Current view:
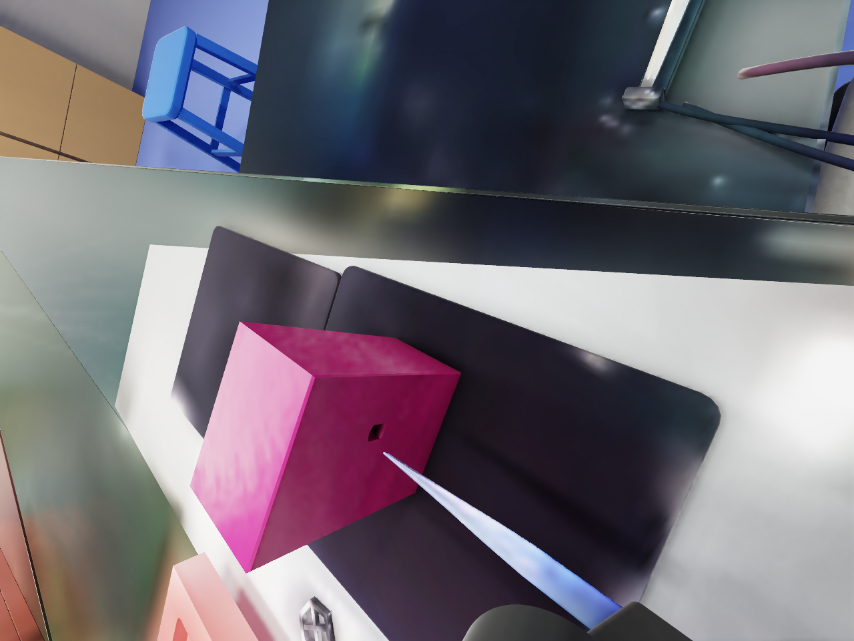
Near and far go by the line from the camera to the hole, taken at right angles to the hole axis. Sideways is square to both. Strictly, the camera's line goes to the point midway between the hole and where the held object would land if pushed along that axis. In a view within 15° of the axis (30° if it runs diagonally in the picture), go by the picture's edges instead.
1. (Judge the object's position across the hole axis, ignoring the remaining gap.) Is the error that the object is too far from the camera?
No

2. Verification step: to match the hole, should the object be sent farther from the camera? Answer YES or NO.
YES

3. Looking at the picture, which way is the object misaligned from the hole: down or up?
Down

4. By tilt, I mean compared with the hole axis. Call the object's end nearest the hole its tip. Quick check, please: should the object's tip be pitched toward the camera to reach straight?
No

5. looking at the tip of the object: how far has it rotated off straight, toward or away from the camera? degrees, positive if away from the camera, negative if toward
-10°
